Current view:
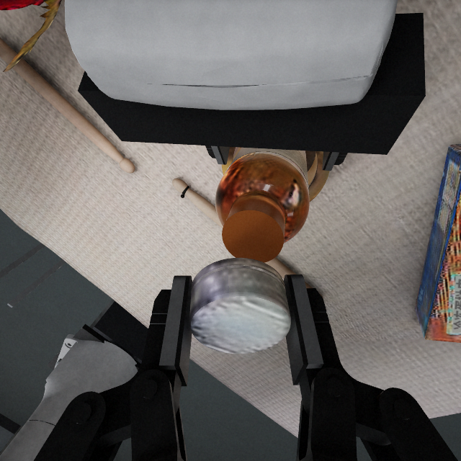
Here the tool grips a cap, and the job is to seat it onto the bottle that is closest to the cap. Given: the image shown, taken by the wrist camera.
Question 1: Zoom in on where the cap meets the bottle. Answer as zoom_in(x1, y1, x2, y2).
zoom_in(160, 160, 350, 350)
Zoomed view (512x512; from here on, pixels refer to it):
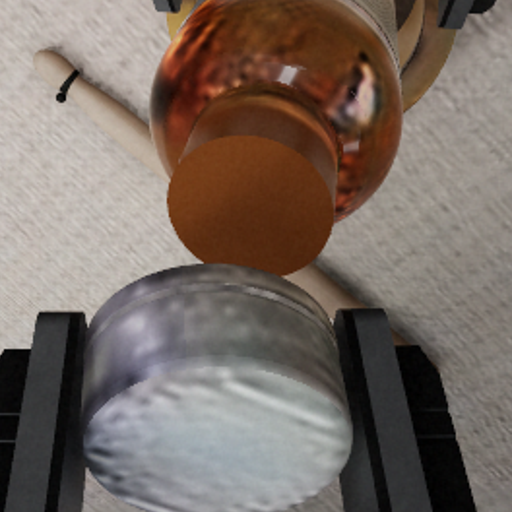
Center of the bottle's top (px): (248, 211)
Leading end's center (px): (209, 352)
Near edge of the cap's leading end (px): (241, 263)
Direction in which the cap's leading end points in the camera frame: [-0.01, -0.62, 0.78]
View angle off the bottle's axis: 33 deg
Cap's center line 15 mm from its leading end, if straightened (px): (188, 421)
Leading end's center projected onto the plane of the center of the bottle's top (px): (248, 225)
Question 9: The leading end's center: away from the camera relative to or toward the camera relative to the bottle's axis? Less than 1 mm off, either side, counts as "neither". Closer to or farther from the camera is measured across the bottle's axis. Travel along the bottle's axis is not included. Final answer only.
Away
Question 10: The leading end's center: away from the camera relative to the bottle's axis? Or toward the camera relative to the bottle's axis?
Away
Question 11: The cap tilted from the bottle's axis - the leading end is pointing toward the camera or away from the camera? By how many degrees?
Toward, 5 deg
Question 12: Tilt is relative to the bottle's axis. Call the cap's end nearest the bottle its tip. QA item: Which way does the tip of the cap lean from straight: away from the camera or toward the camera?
The tip leans 5° toward the camera.
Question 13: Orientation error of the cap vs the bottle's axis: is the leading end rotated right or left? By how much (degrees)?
Left, 15 deg
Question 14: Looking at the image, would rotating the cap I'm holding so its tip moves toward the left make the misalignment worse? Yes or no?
Yes
